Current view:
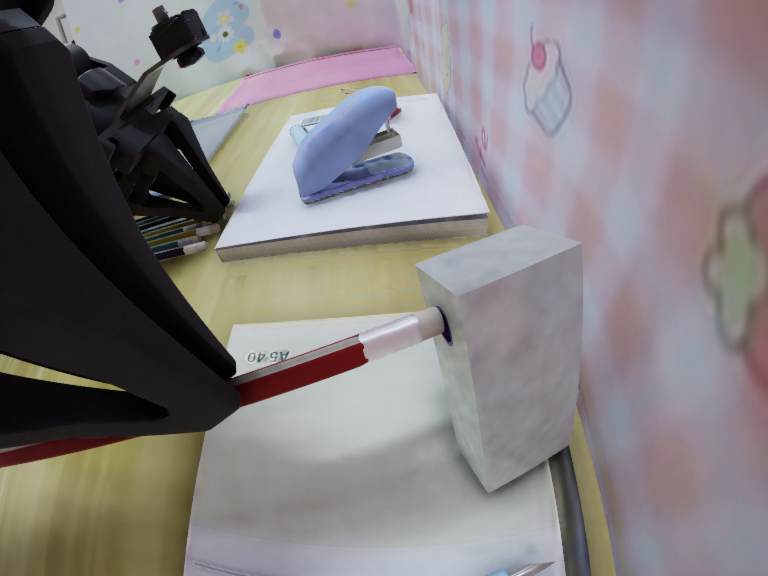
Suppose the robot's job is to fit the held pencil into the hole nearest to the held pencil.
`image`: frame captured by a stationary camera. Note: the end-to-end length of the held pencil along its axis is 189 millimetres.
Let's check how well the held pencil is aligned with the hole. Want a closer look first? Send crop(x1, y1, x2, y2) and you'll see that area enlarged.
crop(310, 230, 480, 400)
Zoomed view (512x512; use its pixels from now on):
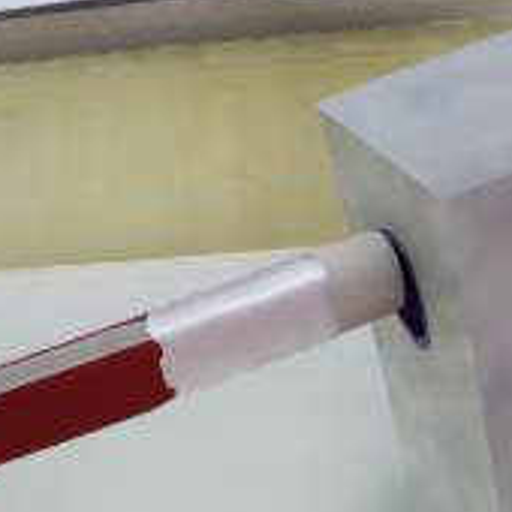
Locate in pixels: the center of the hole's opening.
(399, 285)
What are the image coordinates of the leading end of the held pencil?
(390, 265)
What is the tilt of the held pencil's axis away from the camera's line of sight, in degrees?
73.0°
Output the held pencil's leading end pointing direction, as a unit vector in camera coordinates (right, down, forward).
[0.93, -0.33, 0.17]
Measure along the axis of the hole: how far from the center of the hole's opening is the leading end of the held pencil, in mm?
0.6 mm
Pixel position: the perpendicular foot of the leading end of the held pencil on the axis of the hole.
(392, 288)
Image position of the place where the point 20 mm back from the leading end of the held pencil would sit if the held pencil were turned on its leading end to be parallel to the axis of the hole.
(146, 364)
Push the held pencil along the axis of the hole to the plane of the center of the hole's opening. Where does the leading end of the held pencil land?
(396, 262)
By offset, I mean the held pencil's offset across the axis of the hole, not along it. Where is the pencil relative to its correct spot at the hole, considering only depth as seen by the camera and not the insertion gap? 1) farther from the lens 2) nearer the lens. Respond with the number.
2
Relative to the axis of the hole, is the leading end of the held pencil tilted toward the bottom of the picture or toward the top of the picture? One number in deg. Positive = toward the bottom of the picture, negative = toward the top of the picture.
1.2
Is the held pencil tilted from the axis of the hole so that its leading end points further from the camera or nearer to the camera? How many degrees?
Further, 1.3°
